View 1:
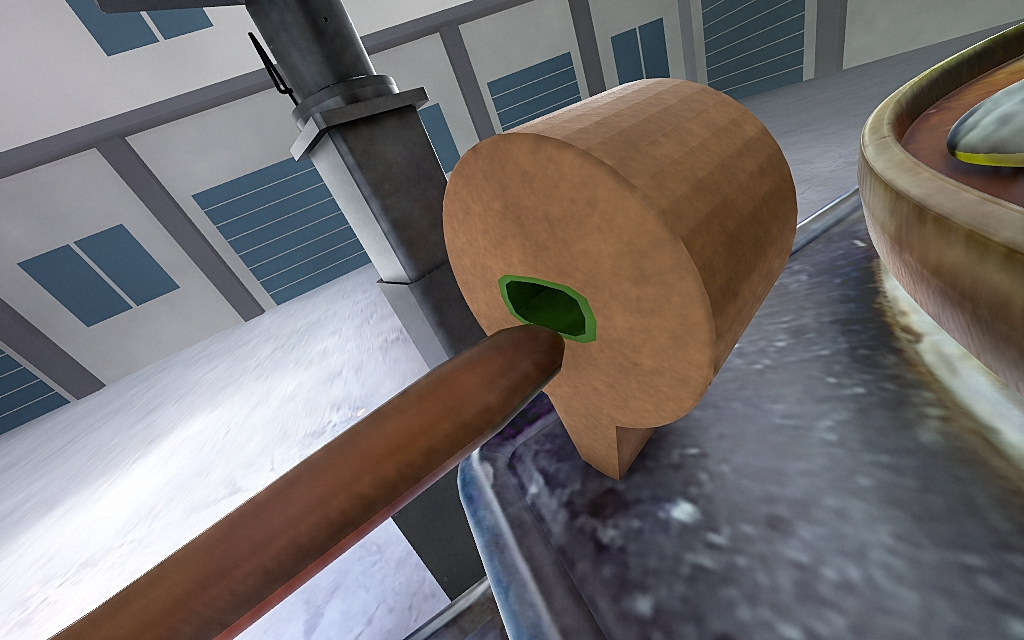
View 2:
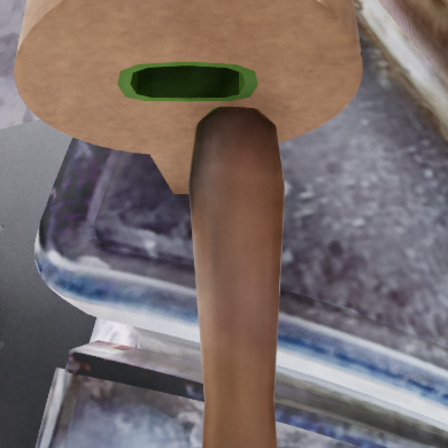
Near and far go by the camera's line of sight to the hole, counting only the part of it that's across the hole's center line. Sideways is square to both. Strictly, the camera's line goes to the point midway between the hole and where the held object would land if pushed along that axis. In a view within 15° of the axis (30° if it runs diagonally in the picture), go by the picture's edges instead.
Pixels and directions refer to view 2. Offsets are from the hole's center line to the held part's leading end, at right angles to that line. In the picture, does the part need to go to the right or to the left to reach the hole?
It needs to go to the left.

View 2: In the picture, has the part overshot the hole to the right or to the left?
It has overshot to the right.

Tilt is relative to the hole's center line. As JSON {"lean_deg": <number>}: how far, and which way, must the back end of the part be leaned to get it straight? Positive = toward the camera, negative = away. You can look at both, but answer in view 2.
{"lean_deg": -5}

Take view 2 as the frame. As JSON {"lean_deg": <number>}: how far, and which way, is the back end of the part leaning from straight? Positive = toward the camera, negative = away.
{"lean_deg": 5}

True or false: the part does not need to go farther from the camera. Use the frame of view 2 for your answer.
False

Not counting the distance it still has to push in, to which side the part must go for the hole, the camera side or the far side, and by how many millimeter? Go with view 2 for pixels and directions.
To the far side, 1.2 mm.

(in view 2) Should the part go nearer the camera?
No
